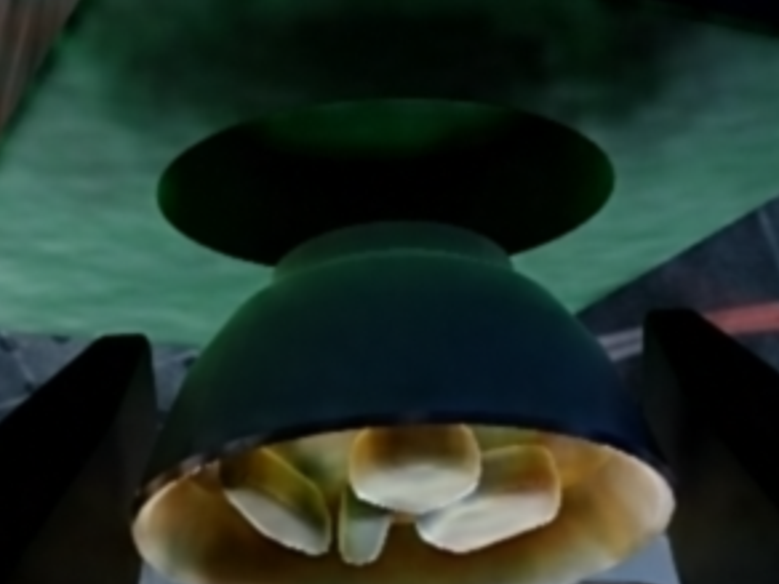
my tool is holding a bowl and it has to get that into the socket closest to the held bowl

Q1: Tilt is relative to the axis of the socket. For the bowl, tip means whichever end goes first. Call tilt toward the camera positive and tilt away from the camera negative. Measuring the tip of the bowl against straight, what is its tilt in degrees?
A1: -8°
